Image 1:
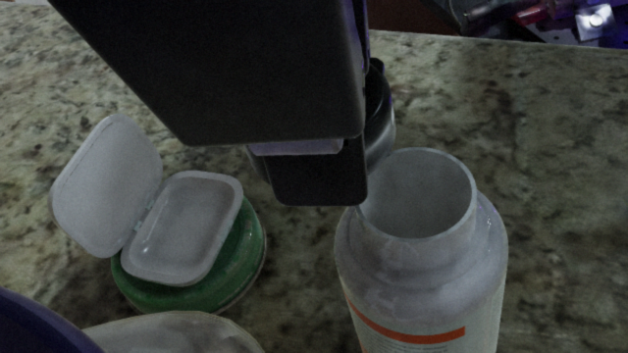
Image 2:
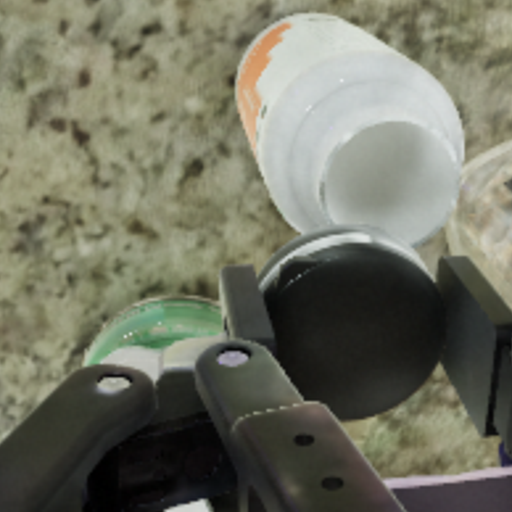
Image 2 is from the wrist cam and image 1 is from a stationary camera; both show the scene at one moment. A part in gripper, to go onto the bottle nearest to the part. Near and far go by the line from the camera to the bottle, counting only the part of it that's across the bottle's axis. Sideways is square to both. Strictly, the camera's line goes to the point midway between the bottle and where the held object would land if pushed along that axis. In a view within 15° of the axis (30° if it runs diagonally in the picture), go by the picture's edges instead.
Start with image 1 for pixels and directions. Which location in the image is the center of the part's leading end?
[321, 138]
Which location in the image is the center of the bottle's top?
[413, 191]
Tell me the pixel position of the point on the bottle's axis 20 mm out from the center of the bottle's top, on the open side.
[408, 138]
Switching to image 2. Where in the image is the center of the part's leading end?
[340, 309]
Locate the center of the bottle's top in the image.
[391, 187]
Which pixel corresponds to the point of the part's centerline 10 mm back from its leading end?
[348, 333]
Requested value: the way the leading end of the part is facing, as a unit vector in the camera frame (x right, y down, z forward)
[0.00, -0.37, 0.93]
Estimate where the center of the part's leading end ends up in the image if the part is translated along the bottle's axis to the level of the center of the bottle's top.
[332, 289]
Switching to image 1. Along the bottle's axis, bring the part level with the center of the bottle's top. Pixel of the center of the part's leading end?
[327, 162]
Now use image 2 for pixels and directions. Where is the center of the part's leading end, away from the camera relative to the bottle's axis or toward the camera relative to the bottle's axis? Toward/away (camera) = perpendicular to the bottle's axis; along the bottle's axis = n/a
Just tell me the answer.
away
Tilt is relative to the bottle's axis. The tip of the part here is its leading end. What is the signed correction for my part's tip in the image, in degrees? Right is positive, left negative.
-2.4°
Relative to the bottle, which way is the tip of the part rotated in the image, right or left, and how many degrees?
Right, 2.4 degrees
